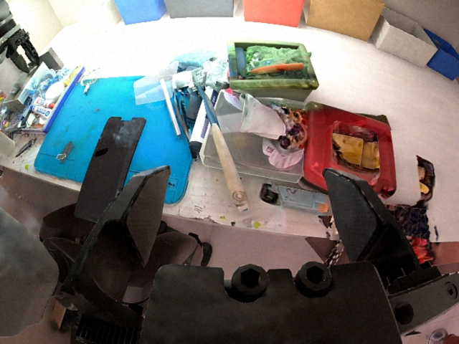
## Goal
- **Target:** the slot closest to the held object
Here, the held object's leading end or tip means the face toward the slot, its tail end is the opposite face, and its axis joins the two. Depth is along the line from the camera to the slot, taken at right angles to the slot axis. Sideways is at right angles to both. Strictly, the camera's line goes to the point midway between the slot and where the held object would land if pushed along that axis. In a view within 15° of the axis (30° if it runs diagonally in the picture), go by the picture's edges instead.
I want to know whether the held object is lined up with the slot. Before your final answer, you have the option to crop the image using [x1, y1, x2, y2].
[0, 20, 100, 120]
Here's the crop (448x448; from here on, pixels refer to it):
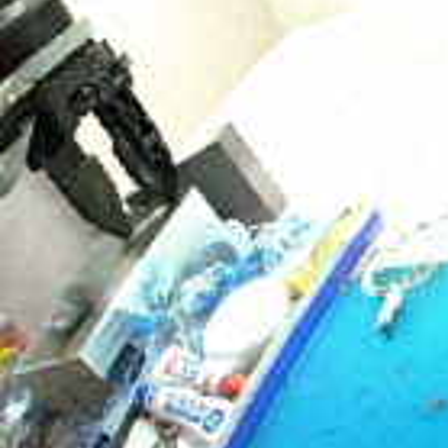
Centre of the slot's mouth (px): (166, 189)
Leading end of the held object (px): (157, 210)
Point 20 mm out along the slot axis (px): (151, 212)
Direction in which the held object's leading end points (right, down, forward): [-0.14, -0.87, 0.46]
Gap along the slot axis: 18 mm
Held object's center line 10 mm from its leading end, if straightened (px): (150, 222)
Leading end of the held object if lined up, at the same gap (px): (153, 209)
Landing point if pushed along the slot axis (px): (170, 189)
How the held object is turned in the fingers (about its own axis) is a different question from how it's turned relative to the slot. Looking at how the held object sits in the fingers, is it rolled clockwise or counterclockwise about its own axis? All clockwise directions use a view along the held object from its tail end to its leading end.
Counterclockwise
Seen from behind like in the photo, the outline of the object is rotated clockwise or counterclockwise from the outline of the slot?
counterclockwise
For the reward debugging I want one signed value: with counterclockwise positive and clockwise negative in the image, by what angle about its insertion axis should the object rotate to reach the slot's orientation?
-7°
